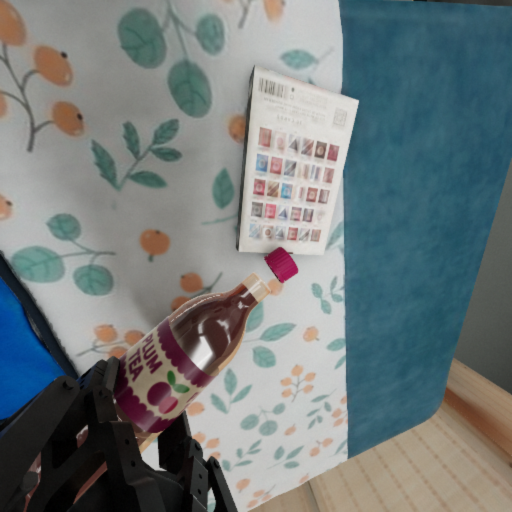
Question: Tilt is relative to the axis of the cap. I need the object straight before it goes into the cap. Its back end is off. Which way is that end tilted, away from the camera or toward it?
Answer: Toward the camera.

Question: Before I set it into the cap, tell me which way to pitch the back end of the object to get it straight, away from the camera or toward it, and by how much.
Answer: Away from the camera by 13°

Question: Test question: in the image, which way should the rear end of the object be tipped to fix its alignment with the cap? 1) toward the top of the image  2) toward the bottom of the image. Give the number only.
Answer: 1

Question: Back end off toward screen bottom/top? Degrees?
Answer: Toward screen bottom, 7°

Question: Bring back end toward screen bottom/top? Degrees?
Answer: Toward screen top, 7°

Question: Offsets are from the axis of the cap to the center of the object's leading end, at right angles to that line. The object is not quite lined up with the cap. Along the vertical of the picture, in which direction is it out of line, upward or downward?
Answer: Downward

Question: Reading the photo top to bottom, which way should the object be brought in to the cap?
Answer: Toward the top
